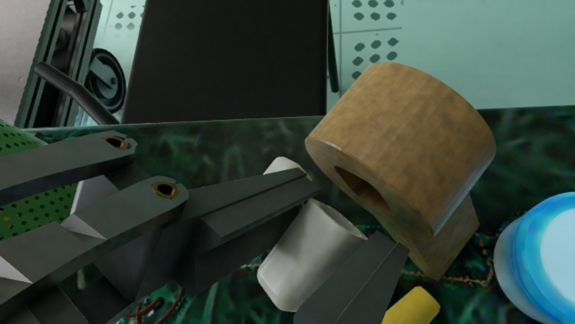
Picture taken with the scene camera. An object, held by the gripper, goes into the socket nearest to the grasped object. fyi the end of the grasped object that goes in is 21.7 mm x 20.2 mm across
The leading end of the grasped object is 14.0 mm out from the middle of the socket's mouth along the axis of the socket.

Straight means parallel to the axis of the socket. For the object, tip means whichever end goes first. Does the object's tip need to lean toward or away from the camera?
It needs to lean away from the camera.
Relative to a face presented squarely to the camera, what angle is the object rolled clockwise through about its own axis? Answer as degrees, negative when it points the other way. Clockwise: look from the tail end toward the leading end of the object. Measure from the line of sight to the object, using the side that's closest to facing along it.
-31.4
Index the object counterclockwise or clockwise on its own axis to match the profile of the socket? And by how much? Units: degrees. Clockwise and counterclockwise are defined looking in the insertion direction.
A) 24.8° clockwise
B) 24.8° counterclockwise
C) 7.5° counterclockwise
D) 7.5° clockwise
C
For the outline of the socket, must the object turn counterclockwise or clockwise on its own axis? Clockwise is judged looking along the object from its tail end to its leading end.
Counterclockwise
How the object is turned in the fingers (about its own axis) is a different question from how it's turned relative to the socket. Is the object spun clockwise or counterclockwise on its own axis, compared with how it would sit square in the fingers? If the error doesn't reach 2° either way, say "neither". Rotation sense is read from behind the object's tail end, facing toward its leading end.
Counterclockwise
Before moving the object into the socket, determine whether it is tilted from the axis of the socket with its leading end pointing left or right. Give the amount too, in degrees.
Left, 2.5°
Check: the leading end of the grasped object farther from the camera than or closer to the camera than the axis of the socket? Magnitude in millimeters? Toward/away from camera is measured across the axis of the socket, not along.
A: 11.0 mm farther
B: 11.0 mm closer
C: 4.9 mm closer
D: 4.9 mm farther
C
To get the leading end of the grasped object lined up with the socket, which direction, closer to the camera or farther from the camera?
Farther
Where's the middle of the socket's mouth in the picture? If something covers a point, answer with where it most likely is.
x=363, y=190
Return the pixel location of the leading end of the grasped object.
x=340, y=218
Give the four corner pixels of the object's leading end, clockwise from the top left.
x=305, y=194, x=336, y=209, x=374, y=242, x=344, y=229
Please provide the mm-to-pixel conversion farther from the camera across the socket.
0.6
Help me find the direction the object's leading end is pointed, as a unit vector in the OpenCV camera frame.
[0.58, -0.81, -0.10]
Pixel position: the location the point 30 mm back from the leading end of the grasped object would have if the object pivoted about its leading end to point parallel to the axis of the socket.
x=283, y=288
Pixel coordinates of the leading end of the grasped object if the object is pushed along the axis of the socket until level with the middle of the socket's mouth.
x=365, y=187
